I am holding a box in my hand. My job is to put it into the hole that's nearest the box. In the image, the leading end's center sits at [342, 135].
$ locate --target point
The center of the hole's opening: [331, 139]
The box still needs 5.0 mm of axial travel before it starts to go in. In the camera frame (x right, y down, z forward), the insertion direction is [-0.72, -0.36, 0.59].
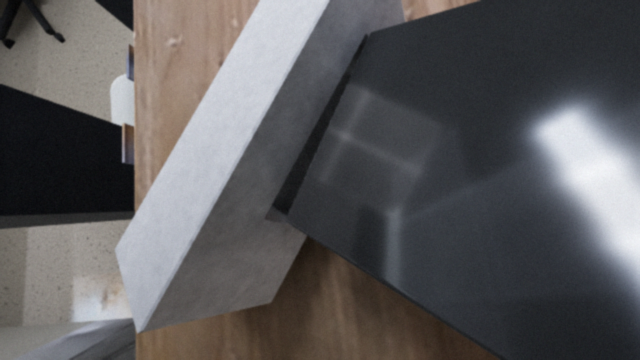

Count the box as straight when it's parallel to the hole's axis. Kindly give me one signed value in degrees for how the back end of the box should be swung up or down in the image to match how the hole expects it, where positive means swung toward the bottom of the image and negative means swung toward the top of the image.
+7°
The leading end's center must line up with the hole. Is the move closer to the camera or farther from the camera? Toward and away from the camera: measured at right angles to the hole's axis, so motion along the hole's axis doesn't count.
farther
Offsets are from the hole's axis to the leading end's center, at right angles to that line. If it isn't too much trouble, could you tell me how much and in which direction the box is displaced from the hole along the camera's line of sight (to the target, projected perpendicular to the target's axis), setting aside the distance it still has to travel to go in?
1.4 mm toward the camera
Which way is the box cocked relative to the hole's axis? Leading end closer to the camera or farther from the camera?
farther
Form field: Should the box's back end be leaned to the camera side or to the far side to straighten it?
The back end should be leaned 6° to the far side.
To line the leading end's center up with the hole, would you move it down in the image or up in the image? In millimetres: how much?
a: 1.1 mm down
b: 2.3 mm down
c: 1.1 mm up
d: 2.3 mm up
b
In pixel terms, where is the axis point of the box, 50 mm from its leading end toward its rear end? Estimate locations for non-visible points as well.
[547, 160]
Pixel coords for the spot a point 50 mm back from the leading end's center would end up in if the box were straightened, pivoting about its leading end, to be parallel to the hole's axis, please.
[530, 192]
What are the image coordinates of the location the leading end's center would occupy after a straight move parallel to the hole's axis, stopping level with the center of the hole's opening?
[331, 132]
